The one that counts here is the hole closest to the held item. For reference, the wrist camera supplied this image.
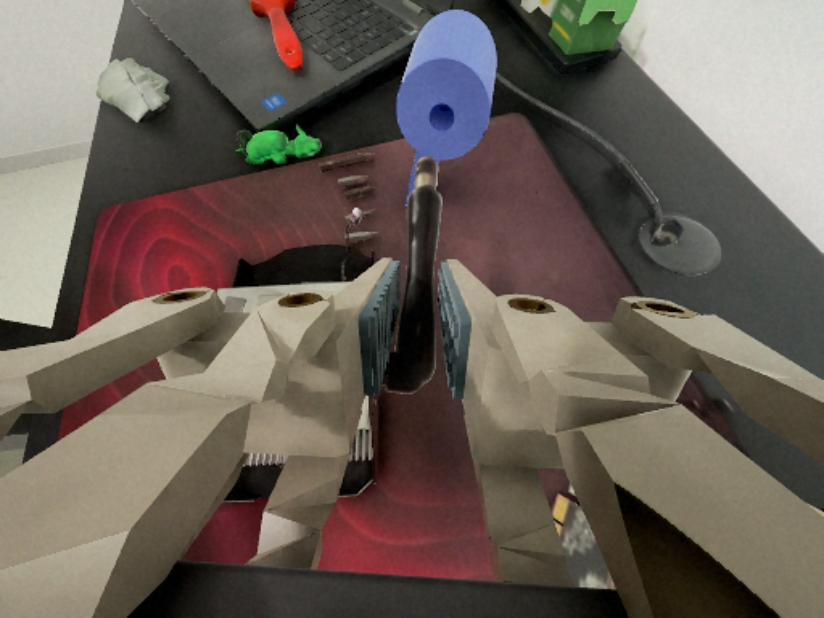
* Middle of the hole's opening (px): (441, 118)
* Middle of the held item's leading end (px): (427, 164)
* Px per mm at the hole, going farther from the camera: 1.9
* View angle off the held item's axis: 39°
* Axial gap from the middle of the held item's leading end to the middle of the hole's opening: 37 mm
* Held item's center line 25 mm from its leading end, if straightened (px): (417, 203)
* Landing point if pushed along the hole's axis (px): (438, 115)
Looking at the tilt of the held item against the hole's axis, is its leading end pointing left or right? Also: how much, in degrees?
6° left
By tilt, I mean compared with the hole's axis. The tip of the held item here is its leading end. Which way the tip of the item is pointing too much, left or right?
It points too much to the left.
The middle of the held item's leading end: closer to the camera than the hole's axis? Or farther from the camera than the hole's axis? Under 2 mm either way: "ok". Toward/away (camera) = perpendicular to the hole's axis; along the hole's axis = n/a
ok
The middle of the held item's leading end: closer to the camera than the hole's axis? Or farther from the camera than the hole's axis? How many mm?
1 mm closer
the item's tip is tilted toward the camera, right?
no
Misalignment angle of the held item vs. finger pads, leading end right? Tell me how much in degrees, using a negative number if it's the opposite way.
2
